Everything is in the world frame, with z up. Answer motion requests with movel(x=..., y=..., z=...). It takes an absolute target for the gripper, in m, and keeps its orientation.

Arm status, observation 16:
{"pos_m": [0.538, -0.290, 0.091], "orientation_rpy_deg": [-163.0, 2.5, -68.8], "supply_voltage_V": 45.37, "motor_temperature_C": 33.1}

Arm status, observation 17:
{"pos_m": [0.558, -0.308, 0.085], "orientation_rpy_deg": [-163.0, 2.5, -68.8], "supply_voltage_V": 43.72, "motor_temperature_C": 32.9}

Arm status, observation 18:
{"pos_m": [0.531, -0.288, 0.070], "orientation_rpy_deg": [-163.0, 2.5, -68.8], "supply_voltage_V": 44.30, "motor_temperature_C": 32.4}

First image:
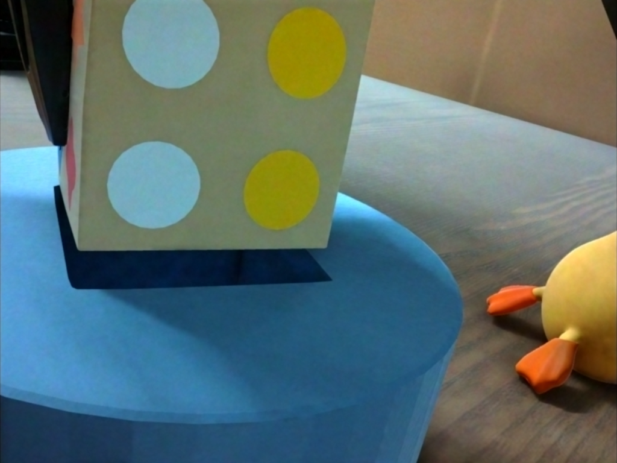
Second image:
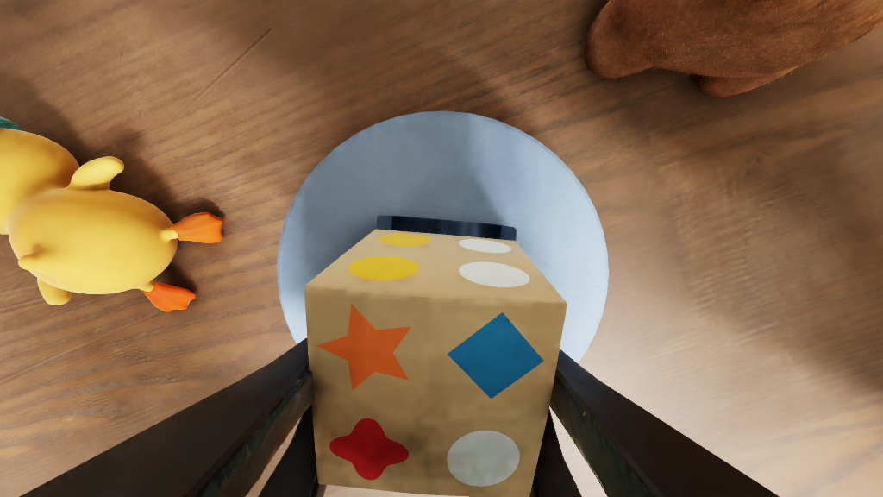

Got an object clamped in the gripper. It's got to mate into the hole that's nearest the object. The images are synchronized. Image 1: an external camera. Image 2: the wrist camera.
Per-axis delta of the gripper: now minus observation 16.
[-0.007, 0.002, -0.021]

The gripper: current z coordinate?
0.070
